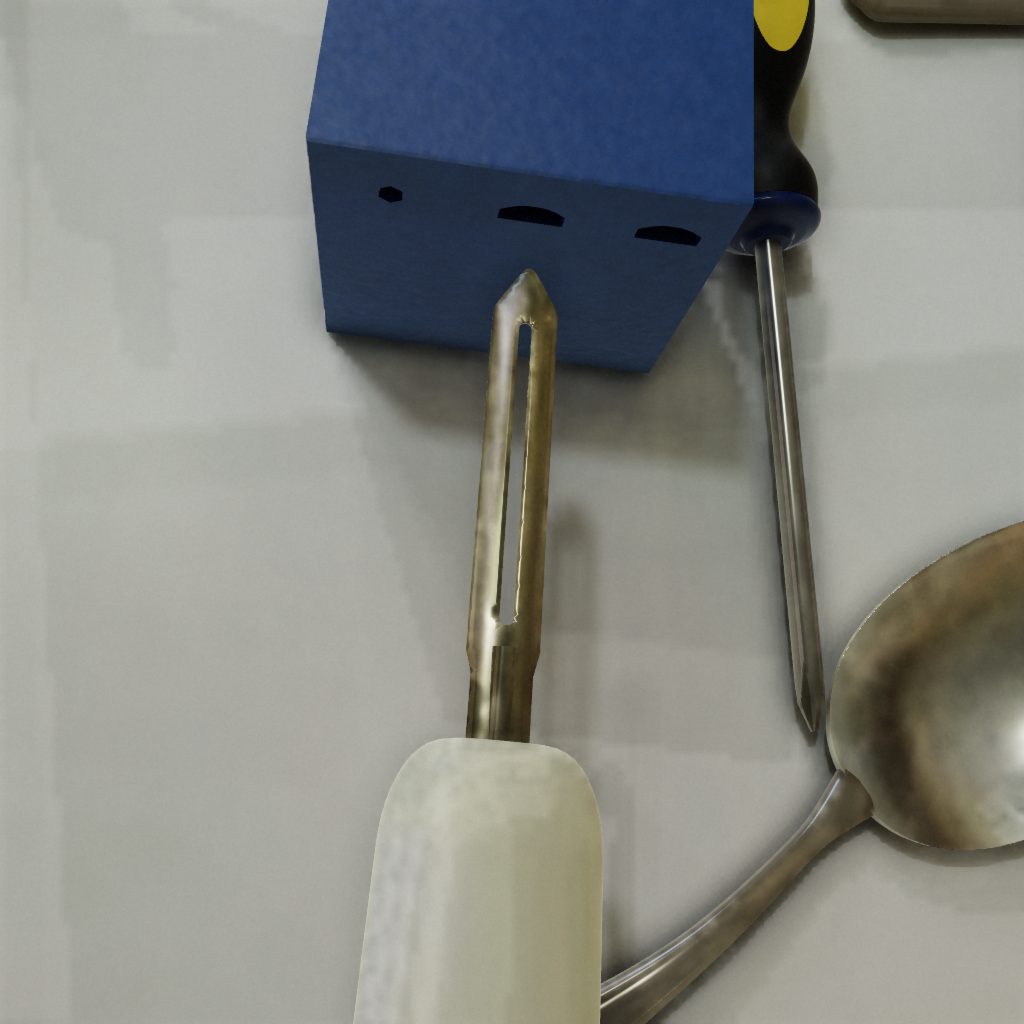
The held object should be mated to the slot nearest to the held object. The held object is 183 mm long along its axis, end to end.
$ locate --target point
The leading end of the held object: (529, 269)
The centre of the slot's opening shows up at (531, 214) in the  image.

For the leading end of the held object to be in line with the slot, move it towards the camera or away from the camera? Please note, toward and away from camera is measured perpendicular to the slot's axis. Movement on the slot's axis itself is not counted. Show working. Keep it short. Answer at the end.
Leading end at (529, 269), slot at (531, 214)
Gap along the axis ≈ 11.6 mm
Pushed straight in, it lands at (534, 204)
Its miss has a component of 10.9 px towards the camera
Scale that way ≈ 3.85 px/mm
Offset = 10.9 / 3.85 = 2.8 mm
Answer: away

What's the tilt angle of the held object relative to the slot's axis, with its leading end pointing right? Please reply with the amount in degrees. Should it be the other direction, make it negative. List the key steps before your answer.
Leading end at (529, 269)
50 mm back along its center line: (505, 591)
If it were straight, that would be at (504, 592)
The difference has a component of 0.7 px right
At about 7.39 px/mm, that's 0.7 / 7.39 = 0.1 mm
Its tail end leans asin(0.1 / 50) = 0° that way
Answer: 0

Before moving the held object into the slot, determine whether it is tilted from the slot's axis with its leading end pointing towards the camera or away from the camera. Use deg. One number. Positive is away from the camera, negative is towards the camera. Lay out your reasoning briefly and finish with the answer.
If it were straight, the held object would be seen about 58° from end-on
It's seen about 58° from end-on
Its tail end leans 58 - 58 = 0°
Answer: 0

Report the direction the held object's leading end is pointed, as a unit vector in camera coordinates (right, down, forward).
[0.07, -0.95, 0.31]
